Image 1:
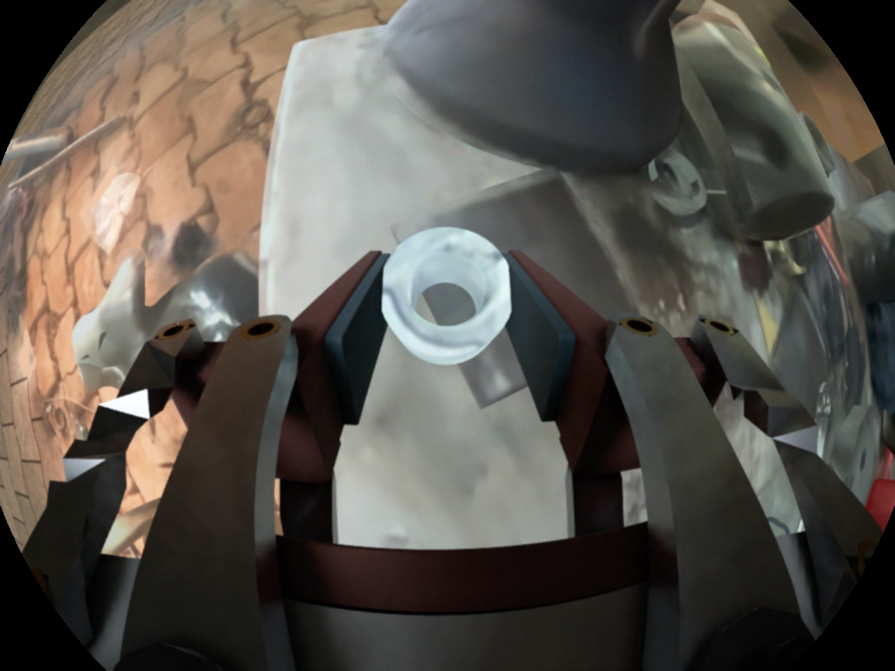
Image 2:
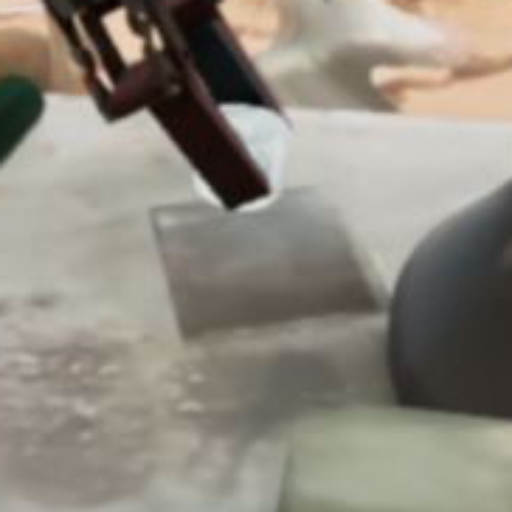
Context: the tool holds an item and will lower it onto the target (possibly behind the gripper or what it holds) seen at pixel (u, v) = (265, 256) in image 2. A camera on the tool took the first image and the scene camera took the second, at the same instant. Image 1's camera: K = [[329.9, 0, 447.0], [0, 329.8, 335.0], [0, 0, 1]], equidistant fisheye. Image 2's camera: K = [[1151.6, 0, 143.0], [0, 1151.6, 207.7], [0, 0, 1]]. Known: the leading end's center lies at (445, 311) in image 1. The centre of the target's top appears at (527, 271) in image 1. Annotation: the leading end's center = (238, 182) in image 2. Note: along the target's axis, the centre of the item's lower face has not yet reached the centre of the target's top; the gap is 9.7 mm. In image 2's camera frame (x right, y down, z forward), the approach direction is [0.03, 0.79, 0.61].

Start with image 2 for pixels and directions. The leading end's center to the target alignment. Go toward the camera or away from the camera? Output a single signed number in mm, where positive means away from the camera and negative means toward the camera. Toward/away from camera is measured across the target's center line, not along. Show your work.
Image 2: leading end at (238, 182), target at (265, 256)
Image 1: leading end at (445, 311), target at (527, 271)
Let g be the gap along the axis, d the offset away from image 2's camera, and s the offset to the right in image 2
s ≈ -11.9 mm
In image 2 it looks 31.0 mm out along the axis: 0.76 g + 0.65 d + 0.01 s = 31.0
In image 1 it looks -29.7 mm out along the axis: 0.4 g - 0.74 d + 0.54 s = -29.7
Solving: g = 9.6 mm, d = 36.6 mm
Answer: -36.6

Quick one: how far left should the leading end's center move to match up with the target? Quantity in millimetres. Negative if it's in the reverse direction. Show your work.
Leading end at (238, 182), target at (265, 256)
Gap along the axis ≈ 9.7 mm
Pushed straight on, it lands at (238, 200)
Its miss has a component of 28.7 px left
Scale that way ≈ 2.41 px/mm
Offset = 28.7 / 2.41 = 11.9 mm
Answer: -11.9

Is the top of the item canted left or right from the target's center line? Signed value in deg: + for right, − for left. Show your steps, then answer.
Leading end at (238, 182)
20 mm back along its center line: (242, 143)
If it were straight, that would be at (239, 143)
The difference has a component of 3.2 px right
At about 2.42 px/mm, that's 3.2 / 2.42 = 1.3 mm
Its top leans asin(1.3 / 20) = 4° that way, so its leading end points left
Answer: +4
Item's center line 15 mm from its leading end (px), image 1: (446, 299)
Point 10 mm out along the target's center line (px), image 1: (534, 263)
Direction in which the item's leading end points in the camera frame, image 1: [-0.02, 0.17, 0.98]
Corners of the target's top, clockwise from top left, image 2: (146, 205), (335, 181), (400, 314), (183, 344)
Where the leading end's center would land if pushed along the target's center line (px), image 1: (444, 316)
